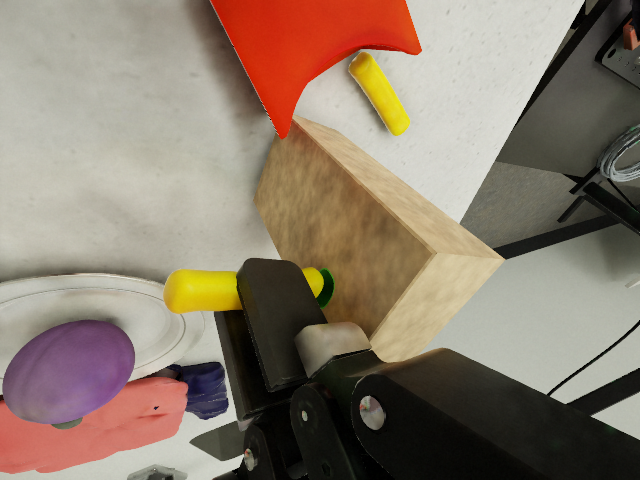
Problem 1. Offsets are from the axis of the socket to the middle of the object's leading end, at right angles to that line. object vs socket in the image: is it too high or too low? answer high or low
high
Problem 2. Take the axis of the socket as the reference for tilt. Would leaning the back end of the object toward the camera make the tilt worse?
Yes
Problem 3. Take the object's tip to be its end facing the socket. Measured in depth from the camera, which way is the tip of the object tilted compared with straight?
Away from the camera
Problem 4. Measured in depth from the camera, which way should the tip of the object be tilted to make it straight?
Toward the camera
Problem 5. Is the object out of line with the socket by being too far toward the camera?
No
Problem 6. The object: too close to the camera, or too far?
Too far
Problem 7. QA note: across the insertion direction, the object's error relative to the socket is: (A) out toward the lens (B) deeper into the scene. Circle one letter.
B
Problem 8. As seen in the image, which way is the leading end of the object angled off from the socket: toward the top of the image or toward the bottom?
top
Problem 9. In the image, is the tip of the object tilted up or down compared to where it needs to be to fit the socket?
up
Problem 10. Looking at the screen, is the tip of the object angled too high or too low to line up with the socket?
Too high
